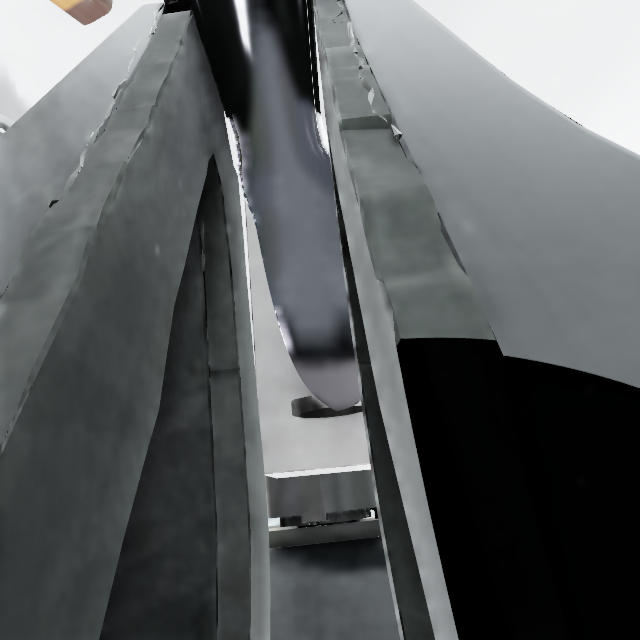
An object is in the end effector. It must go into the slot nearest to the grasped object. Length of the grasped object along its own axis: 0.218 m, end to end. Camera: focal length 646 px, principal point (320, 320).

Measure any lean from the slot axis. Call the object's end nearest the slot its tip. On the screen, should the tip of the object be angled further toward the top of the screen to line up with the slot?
Yes
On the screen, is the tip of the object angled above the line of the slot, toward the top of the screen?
No
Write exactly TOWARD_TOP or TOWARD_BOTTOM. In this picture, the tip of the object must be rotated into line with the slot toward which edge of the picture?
TOWARD_TOP
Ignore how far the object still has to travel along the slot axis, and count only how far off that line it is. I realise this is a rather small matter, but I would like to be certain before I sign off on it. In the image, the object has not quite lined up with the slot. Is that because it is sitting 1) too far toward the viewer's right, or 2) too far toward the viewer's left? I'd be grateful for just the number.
1
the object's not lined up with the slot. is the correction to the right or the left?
to the left
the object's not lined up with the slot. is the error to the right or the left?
to the right
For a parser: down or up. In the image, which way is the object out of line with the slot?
down
